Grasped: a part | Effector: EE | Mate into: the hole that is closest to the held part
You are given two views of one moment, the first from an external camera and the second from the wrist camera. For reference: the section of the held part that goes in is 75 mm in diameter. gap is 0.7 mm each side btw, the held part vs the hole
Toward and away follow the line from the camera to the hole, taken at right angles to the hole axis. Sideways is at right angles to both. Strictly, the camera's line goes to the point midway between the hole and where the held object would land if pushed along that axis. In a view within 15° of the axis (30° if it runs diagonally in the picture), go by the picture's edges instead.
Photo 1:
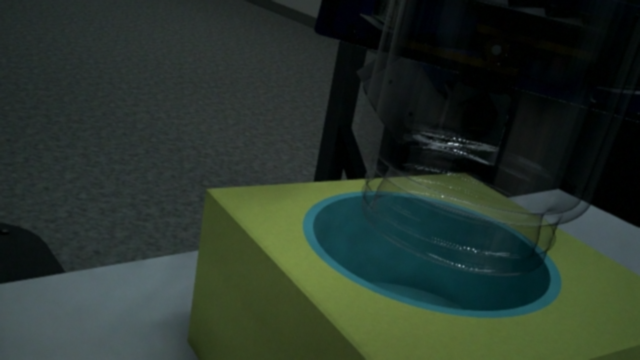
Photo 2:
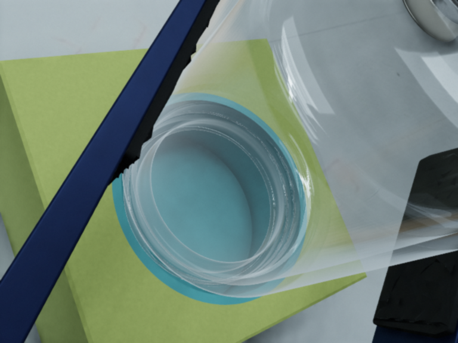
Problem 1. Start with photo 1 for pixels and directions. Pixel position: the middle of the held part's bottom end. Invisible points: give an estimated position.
(450, 230)

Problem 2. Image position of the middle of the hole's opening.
(430, 244)

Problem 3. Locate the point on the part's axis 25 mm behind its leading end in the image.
(472, 159)

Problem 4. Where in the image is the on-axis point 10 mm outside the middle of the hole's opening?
(437, 216)

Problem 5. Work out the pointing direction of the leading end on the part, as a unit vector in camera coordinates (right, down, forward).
[-0.22, 0.92, 0.34]

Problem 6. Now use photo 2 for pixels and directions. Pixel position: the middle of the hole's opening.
(219, 192)

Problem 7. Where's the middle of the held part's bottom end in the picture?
(204, 199)

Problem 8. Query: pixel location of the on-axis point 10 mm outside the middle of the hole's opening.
(232, 183)

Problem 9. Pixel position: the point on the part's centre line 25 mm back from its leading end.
(237, 178)

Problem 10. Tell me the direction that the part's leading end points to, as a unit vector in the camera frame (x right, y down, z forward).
[-0.46, 0.32, 0.83]

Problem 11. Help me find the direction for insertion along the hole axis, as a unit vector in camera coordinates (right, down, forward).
[-0.50, 0.33, 0.80]

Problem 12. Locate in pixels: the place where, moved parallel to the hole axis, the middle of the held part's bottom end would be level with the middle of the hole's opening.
(200, 202)

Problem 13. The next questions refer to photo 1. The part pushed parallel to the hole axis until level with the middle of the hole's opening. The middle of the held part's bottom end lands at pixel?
(448, 239)

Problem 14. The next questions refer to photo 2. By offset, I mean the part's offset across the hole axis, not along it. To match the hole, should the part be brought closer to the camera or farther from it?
Farther

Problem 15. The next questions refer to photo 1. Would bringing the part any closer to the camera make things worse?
No

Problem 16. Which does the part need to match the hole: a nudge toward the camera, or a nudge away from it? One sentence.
It needs a nudge toward the camera.
